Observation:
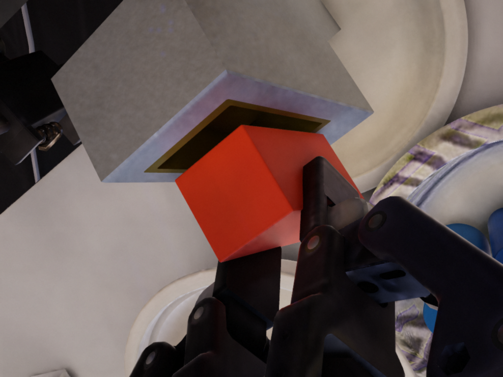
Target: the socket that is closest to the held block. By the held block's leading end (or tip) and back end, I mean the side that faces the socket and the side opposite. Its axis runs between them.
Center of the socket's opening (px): [247, 143]
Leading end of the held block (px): [255, 154]
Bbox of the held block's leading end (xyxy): [173, 123, 323, 180]
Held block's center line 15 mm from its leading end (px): [277, 191]
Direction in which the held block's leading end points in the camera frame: [-0.49, -0.84, 0.25]
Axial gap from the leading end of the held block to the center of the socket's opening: 2.1 mm
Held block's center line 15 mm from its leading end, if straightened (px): [277, 192]
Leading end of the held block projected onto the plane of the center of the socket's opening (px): [252, 149]

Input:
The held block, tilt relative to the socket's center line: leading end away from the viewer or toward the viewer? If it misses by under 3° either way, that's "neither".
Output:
neither

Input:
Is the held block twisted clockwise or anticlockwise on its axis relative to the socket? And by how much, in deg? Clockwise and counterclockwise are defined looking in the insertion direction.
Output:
0°

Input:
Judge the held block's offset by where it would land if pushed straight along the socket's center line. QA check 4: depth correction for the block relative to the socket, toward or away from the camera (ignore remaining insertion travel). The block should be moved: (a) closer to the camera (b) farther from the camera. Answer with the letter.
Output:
a

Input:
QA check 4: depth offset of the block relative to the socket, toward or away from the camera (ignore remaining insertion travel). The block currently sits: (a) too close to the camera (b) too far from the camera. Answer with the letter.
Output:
b
